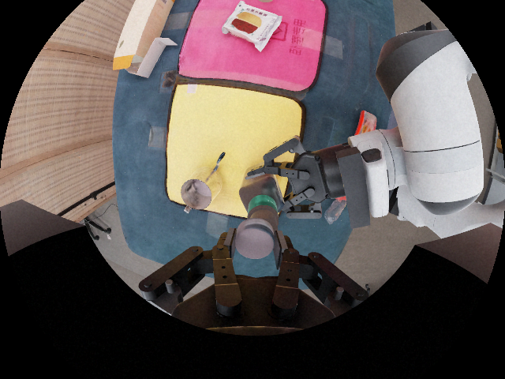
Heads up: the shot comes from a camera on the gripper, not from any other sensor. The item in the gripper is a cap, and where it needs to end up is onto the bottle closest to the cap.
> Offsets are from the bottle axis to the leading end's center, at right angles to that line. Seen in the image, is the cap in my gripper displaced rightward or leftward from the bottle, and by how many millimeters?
Leftward, 8.8 mm
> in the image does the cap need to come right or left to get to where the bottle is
right
